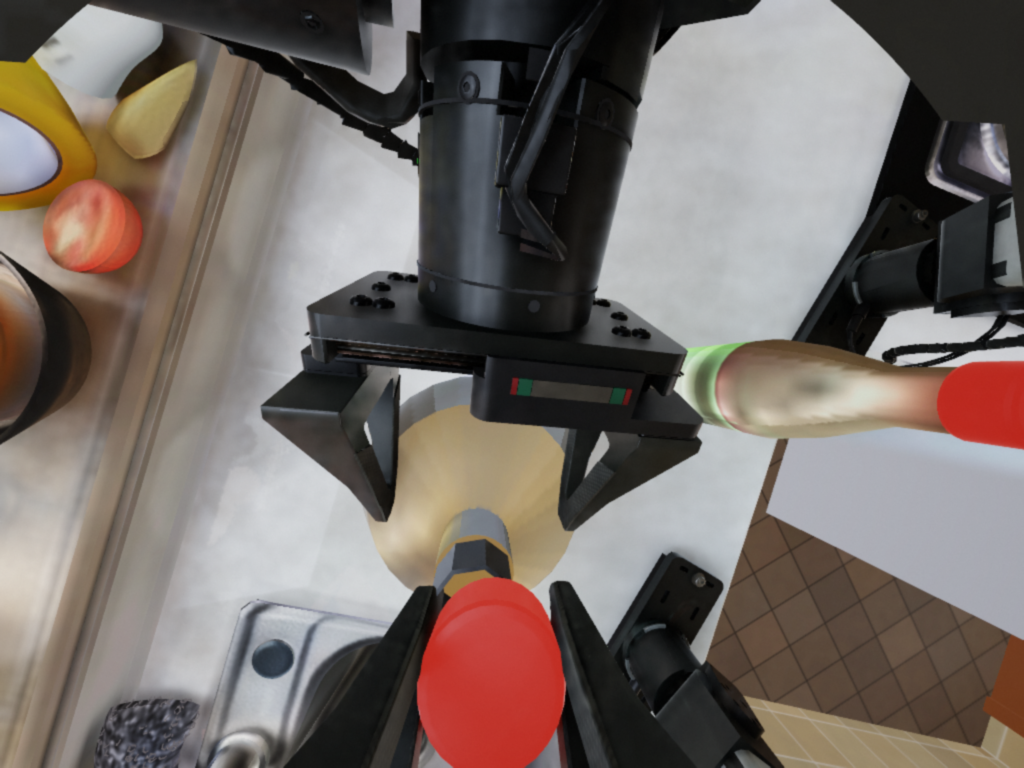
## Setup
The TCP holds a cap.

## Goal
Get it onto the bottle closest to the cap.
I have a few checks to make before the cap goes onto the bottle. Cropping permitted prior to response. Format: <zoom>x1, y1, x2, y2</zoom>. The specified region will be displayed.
<zoom>360, 458, 670, 768</zoom>
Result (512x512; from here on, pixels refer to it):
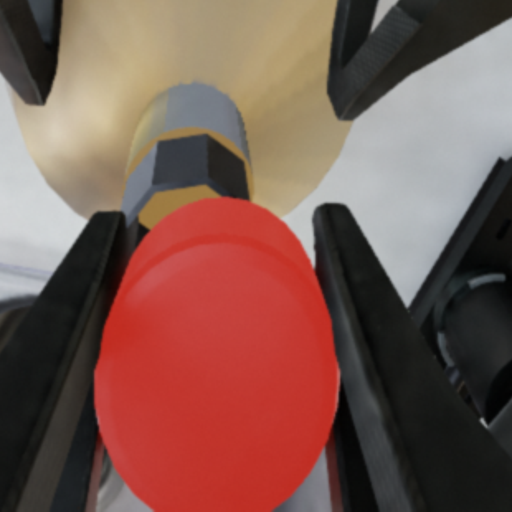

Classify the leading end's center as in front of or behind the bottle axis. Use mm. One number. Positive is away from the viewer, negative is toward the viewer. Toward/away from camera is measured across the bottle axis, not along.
0.4

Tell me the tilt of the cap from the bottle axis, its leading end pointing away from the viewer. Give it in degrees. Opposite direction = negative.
16

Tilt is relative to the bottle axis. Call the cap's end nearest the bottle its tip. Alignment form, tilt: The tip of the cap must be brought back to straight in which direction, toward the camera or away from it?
The tip must be brought back 16° toward the camera.

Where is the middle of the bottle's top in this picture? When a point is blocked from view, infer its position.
(187, 246)

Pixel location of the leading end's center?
(219, 302)

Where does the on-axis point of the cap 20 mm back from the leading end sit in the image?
(217, 381)

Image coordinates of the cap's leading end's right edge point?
(316, 296)

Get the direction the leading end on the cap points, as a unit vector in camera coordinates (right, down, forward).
[-0.04, 0.24, 0.97]

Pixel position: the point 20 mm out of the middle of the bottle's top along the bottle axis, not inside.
(185, 341)

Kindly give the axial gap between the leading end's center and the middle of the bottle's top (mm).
12.9 mm

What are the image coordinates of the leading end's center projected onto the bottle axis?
(186, 302)

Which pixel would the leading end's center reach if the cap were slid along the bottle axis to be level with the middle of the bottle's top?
(216, 246)
